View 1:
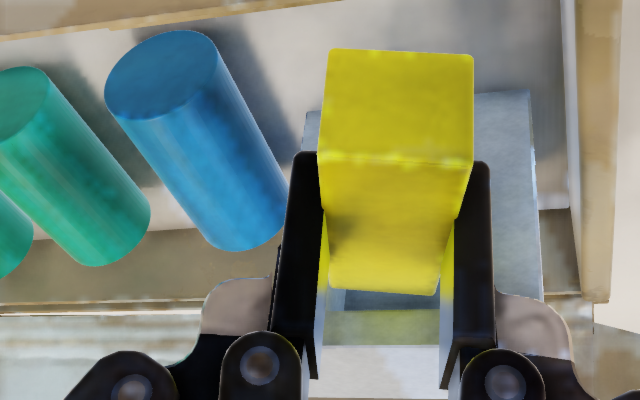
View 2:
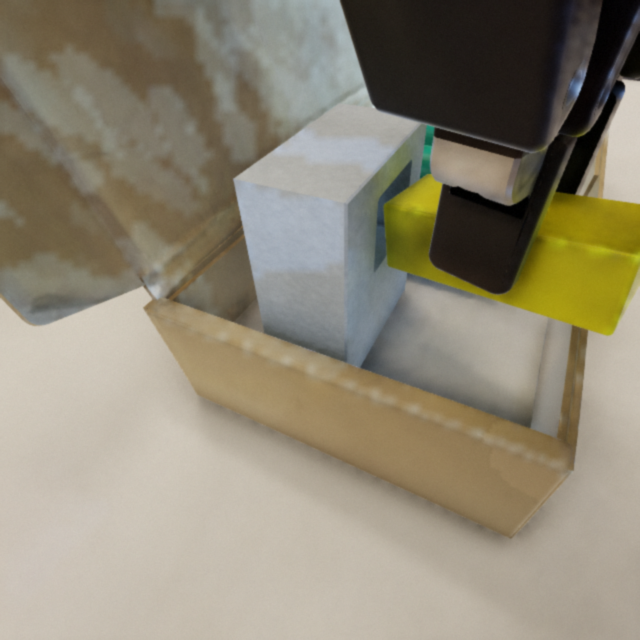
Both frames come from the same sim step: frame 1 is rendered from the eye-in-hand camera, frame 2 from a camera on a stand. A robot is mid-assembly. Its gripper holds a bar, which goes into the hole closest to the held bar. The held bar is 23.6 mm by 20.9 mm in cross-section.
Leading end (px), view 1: (384, 250)
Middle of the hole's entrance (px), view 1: (387, 260)
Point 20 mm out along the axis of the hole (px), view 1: (368, 212)
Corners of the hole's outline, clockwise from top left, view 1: (335, 218), (449, 211), (448, 308), (323, 311)
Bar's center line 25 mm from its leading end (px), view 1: (388, 202)
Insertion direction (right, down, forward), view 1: [0.27, 0.57, 0.78]
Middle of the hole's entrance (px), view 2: (393, 216)
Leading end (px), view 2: (406, 220)
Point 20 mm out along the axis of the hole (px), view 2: (457, 230)
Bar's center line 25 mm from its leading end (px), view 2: (485, 238)
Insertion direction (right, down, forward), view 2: [-0.88, -0.30, 0.36]
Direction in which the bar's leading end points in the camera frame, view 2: [-0.73, -0.34, 0.60]
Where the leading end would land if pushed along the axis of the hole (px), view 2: (392, 217)
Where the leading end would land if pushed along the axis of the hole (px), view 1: (388, 259)
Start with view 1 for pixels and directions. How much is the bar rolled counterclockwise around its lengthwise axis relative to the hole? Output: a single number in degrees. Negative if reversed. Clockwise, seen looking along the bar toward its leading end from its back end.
0
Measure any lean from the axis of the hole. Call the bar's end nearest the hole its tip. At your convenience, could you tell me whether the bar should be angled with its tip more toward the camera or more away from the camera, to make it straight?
Toward
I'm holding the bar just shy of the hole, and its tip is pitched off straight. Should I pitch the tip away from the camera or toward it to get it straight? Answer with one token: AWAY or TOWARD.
TOWARD
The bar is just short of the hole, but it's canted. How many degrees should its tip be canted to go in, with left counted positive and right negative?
-10°
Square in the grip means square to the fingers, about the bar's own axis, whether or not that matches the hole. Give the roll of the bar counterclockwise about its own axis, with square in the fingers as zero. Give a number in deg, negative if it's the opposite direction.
0
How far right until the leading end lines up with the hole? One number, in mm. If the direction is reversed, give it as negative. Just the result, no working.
0
